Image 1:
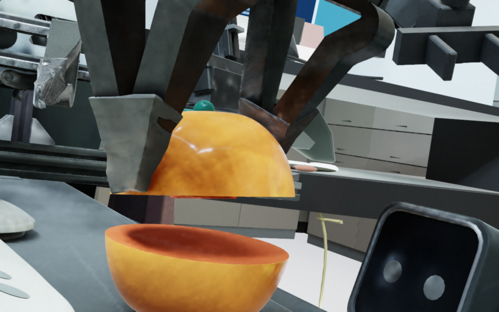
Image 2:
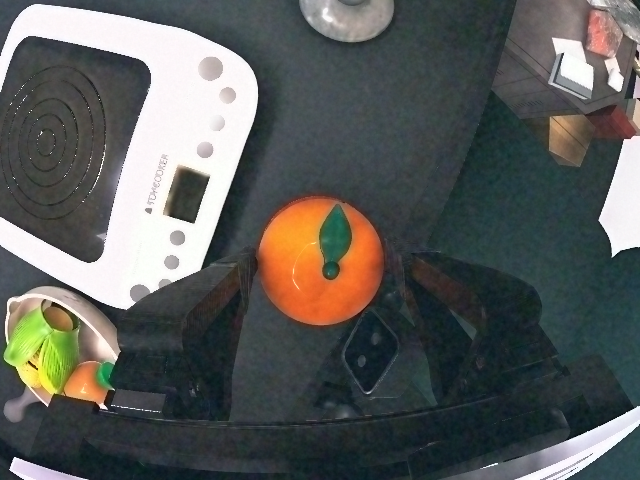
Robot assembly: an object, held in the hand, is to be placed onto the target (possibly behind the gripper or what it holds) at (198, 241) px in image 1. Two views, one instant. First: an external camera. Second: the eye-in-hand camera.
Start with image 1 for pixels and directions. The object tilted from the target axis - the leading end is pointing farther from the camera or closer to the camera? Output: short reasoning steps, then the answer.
If it were straight, the object would be seen about 84° from end-on
It's seen about 89° from end-on
Its rear end leans 89 - 84 = 5° farther from the camera, so its leading end points closer to the camera
So: closer
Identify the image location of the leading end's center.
(203, 198)
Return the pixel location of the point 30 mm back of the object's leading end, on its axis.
(205, 106)
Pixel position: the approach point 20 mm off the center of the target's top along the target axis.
(206, 181)
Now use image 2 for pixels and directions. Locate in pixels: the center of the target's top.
(318, 253)
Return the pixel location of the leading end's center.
(320, 261)
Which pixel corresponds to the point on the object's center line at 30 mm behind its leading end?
(328, 274)
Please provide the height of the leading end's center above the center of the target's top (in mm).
14.4 mm
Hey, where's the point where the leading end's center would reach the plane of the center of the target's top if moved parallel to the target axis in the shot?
(317, 253)
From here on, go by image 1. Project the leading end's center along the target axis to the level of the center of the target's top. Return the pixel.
(197, 241)
